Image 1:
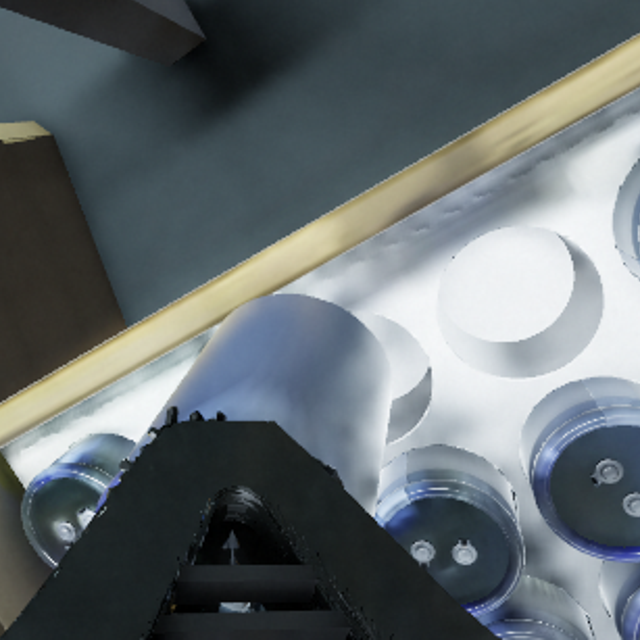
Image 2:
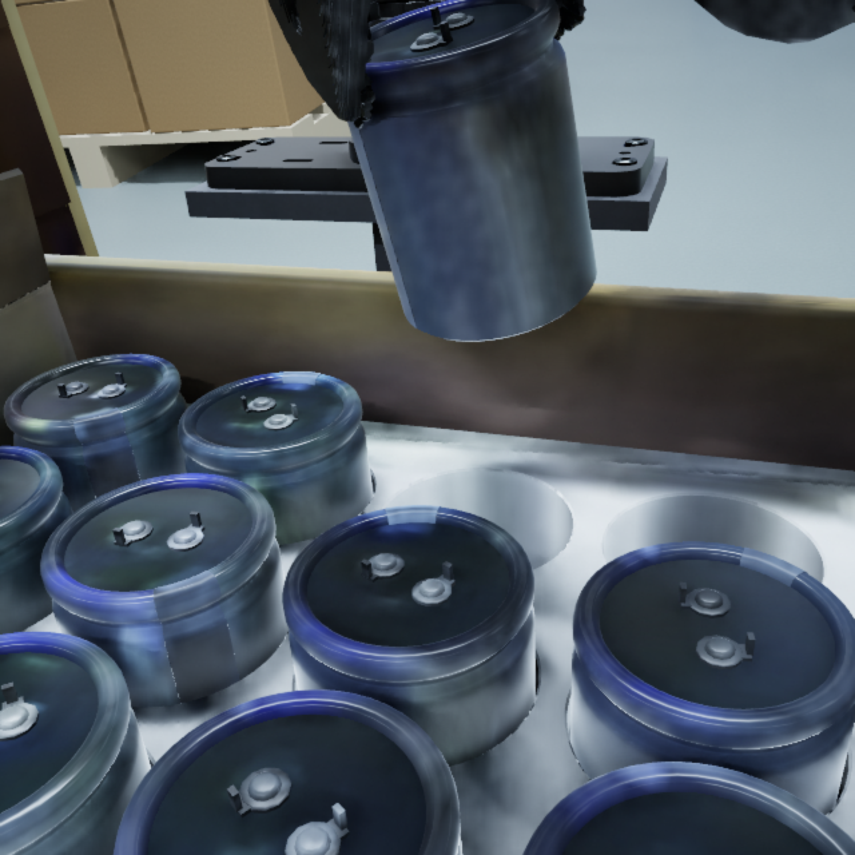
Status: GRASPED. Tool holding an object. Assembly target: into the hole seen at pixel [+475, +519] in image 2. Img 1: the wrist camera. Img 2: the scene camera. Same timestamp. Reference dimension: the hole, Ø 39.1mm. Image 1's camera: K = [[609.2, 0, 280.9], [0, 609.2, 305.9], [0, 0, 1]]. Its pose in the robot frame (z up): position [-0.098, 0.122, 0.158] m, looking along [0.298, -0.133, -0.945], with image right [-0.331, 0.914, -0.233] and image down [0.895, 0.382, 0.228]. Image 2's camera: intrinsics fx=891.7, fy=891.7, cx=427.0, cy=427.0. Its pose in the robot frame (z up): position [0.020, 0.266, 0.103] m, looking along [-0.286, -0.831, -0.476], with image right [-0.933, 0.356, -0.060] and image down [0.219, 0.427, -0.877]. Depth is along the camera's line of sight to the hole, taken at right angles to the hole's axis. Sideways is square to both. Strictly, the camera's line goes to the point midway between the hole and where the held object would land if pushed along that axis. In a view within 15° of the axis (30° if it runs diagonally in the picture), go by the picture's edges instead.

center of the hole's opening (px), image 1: (358, 381)
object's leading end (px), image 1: (298, 375)
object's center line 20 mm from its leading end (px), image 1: (274, 436)
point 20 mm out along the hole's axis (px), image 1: (349, 410)
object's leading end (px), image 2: (499, 290)
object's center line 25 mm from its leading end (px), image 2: (472, 170)
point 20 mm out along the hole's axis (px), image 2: (471, 433)
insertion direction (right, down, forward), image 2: [0.06, 0.88, 0.48]
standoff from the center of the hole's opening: 42.4 mm
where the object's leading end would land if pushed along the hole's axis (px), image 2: (503, 474)
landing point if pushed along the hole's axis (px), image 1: (331, 323)

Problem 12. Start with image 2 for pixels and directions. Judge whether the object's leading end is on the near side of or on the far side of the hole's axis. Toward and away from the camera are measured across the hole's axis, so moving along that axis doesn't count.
far side

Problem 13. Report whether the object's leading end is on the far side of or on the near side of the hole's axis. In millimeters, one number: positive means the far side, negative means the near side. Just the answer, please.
16.8

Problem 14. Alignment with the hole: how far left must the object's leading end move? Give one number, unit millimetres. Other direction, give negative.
6.3

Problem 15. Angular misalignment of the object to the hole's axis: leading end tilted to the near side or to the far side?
far side

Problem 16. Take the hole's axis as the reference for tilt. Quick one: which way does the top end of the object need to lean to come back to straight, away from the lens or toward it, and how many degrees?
Away from the lens, 8°

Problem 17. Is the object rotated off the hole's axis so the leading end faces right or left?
right

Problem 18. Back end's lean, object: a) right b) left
b

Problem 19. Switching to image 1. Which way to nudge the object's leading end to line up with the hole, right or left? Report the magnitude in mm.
right, 13.3 mm

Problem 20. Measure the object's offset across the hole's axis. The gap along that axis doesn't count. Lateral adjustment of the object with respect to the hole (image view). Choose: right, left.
Right
